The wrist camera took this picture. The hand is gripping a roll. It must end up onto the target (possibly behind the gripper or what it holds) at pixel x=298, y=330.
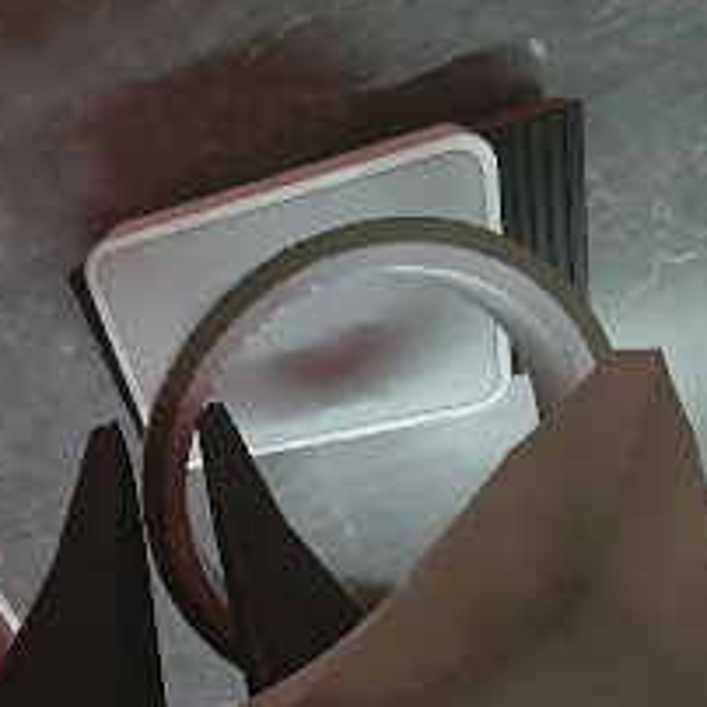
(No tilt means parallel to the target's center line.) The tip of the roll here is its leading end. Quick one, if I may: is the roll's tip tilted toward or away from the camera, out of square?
Away

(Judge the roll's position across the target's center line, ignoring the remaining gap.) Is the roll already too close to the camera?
No

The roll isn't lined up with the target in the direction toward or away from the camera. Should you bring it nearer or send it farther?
Nearer
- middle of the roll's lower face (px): (365, 465)
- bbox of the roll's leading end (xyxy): [142, 227, 572, 660]
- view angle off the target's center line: 19 degrees
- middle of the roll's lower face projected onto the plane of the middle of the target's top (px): (354, 372)
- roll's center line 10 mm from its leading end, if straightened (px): (368, 492)
